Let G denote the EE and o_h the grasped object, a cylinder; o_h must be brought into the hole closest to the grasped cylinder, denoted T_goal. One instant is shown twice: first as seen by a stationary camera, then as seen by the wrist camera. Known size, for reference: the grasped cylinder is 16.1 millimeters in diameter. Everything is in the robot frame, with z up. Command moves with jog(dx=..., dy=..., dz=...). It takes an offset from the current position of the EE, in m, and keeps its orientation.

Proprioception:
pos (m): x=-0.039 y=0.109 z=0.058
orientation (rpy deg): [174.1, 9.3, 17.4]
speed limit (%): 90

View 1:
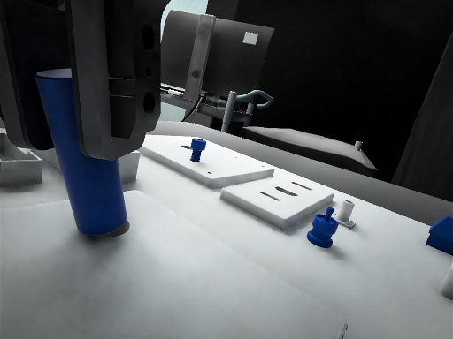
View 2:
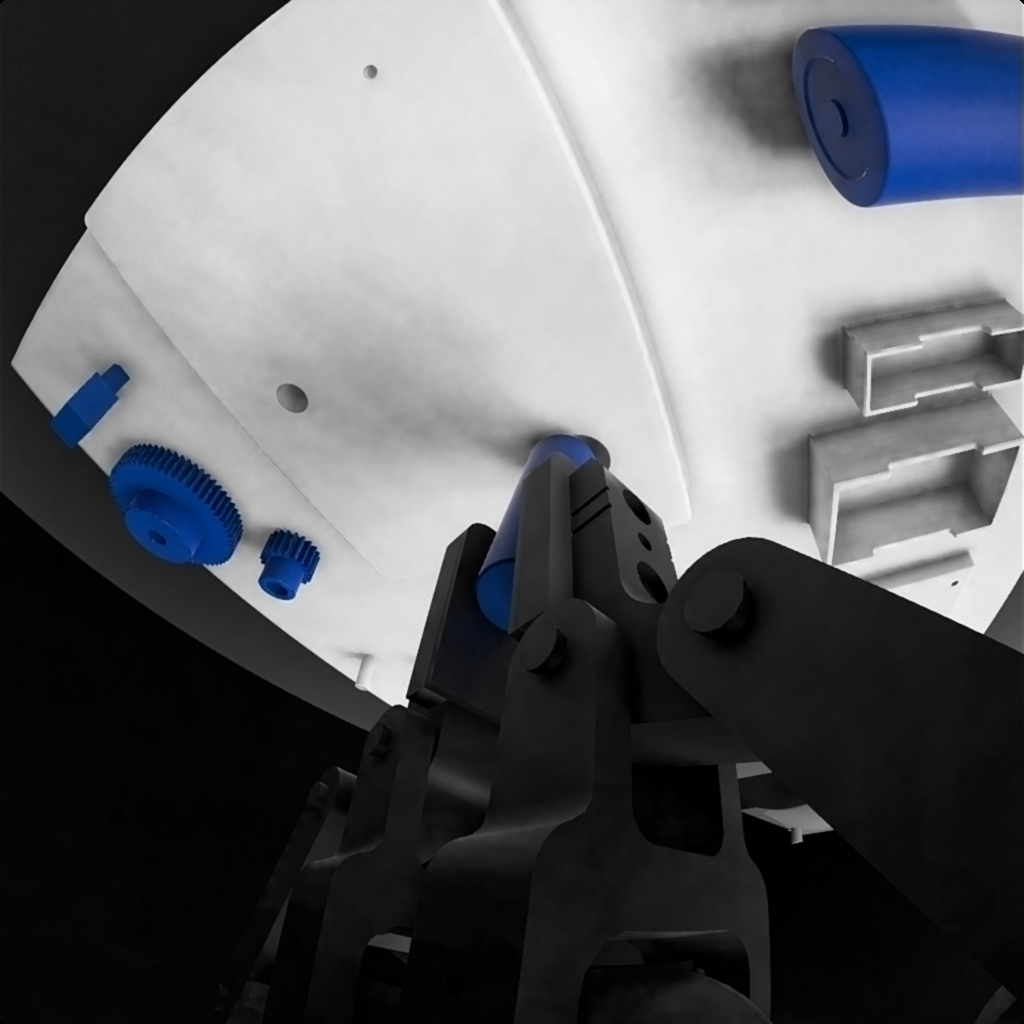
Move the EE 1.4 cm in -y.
jog(dx=0.000, dy=-0.014, dz=0.000)

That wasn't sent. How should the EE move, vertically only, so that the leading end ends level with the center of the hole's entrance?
jog(dx=0.000, dy=0.000, dz=-0.003)
